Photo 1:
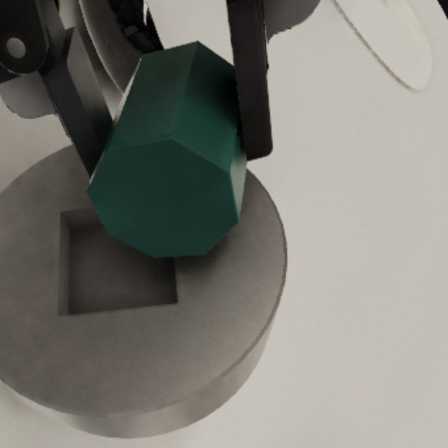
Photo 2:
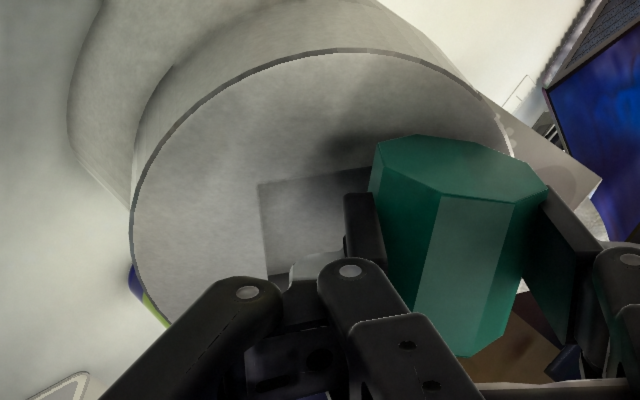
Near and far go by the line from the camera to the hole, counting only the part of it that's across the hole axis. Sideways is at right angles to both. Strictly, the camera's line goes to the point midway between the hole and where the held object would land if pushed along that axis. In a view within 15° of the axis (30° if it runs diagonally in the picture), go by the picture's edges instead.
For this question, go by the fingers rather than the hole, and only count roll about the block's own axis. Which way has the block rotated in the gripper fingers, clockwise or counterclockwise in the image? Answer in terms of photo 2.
Clockwise
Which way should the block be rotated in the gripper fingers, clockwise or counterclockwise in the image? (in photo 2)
Counterclockwise
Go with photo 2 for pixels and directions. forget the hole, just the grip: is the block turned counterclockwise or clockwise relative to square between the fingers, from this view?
clockwise
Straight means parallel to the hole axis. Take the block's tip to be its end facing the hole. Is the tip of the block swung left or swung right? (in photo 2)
It's swung right.
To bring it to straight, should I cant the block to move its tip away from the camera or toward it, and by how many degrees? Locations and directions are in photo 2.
Tip toward the camera, 13.2°
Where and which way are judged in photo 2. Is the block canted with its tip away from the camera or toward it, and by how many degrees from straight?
Tip away from the camera, 13.2°
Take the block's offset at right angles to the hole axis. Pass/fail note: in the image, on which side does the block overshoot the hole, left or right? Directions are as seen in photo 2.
Right
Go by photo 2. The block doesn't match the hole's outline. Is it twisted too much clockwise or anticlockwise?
clockwise
